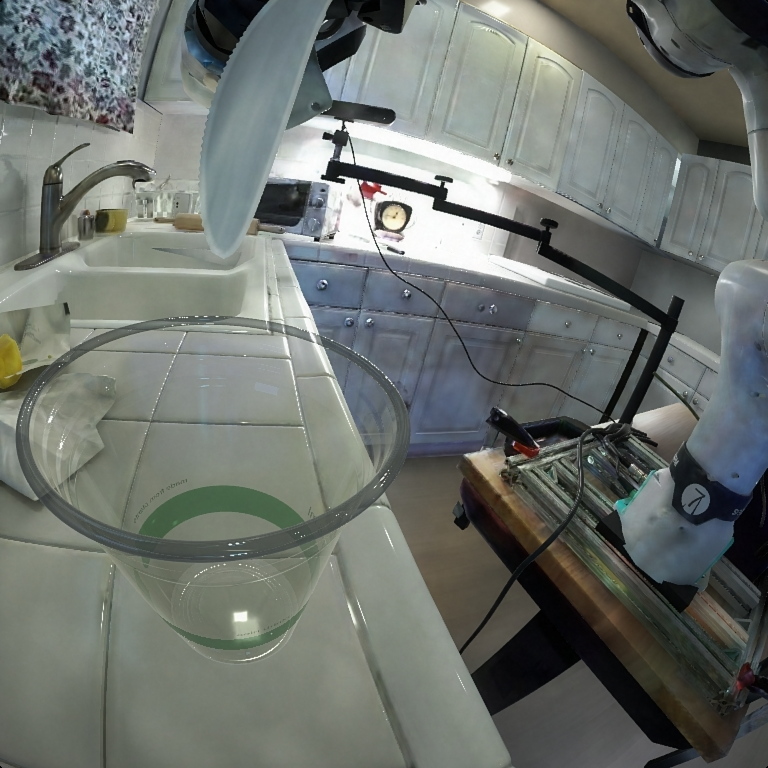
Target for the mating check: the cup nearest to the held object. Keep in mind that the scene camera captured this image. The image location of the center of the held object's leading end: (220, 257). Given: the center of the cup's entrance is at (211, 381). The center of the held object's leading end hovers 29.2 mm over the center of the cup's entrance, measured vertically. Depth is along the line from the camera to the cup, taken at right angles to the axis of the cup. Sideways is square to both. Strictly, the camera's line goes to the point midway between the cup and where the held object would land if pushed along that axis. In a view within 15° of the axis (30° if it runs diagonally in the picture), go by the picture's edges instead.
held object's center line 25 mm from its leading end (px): (252, 137)
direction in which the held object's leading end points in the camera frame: [-0.28, 0.90, 0.33]
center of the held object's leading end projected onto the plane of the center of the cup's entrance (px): (215, 386)
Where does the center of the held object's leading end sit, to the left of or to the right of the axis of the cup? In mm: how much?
right, 0.9 mm
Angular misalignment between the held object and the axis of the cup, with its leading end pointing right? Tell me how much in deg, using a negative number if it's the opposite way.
-7
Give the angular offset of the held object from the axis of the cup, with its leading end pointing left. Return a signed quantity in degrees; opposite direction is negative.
7
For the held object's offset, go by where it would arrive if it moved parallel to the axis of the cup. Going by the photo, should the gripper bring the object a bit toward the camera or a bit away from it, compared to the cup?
A bit away from the camera, 2.2 mm.
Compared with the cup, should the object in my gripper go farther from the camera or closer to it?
It should go farther from the camera.
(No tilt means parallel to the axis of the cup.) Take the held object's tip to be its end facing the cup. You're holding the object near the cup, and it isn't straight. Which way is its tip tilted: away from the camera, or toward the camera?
toward
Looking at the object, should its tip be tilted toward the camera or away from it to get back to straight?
away
